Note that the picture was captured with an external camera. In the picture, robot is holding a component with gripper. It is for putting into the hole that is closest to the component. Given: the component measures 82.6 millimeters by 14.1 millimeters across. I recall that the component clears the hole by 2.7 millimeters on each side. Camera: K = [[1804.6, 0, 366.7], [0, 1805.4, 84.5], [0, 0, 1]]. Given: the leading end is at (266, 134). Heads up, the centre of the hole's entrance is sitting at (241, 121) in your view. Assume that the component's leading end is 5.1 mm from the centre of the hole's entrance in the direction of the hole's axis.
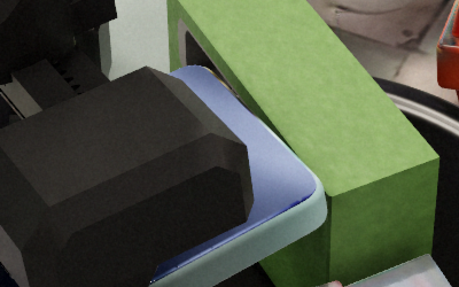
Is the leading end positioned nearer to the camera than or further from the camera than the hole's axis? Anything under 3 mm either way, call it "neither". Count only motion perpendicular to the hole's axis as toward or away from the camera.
Nearer
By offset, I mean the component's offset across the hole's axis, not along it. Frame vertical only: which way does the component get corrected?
Toward the top
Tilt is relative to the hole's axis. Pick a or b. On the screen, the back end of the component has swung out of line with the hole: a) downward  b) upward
a
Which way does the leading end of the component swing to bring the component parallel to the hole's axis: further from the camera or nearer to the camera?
Further
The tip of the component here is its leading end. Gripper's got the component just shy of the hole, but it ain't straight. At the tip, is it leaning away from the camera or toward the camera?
Toward
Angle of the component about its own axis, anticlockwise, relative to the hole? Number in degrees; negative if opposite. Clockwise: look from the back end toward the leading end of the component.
4
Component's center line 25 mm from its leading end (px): (199, 169)
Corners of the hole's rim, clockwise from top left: (184, 26), (302, 180), (301, 223), (186, 68)
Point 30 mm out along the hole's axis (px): (160, 149)
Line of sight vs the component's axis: 72°
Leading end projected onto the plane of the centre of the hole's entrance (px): (281, 129)
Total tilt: 8°
